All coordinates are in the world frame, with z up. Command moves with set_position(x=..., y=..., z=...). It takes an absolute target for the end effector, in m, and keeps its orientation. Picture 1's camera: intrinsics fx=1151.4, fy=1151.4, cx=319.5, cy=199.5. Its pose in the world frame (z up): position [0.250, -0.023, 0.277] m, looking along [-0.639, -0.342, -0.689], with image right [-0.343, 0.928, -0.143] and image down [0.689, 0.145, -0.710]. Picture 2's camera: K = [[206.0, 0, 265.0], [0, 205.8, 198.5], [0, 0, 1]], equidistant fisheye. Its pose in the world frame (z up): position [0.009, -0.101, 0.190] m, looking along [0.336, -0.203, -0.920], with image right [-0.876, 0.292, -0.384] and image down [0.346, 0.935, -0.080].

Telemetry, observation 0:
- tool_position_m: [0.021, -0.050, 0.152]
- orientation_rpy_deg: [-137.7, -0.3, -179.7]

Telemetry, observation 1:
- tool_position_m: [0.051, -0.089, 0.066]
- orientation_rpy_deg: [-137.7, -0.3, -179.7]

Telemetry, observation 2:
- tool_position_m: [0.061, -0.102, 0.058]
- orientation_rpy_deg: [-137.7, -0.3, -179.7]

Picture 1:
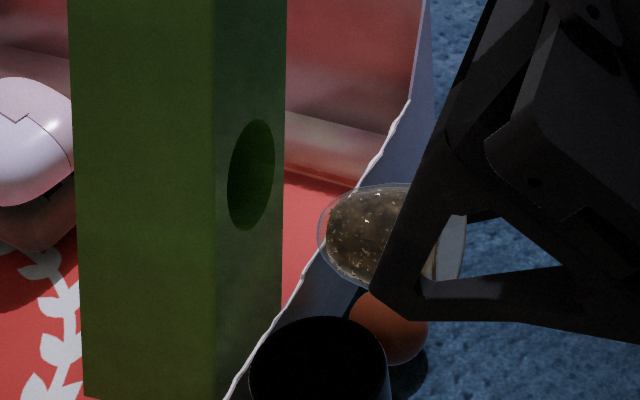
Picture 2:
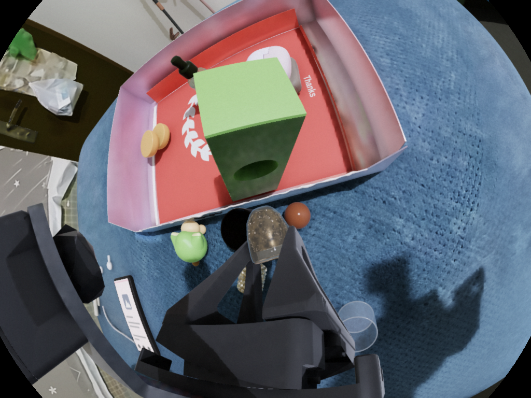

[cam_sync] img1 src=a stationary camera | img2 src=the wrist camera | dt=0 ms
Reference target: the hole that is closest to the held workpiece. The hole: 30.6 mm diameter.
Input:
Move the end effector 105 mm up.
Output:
set_position(x=0.061, y=-0.102, z=0.163)
